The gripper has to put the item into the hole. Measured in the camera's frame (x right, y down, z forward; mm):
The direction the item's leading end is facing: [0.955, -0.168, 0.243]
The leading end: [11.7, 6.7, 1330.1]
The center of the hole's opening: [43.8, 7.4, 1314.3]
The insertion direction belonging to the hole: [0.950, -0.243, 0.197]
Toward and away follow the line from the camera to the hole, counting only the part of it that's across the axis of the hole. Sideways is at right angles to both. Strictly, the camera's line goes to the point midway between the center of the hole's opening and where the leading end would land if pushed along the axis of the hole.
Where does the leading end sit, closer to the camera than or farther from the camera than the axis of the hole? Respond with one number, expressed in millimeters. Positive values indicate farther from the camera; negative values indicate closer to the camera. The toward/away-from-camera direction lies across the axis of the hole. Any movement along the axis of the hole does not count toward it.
21
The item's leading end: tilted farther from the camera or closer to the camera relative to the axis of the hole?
Farther
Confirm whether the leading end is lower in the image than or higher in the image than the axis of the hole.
Higher
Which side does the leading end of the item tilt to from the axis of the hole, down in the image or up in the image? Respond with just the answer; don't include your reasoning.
Down
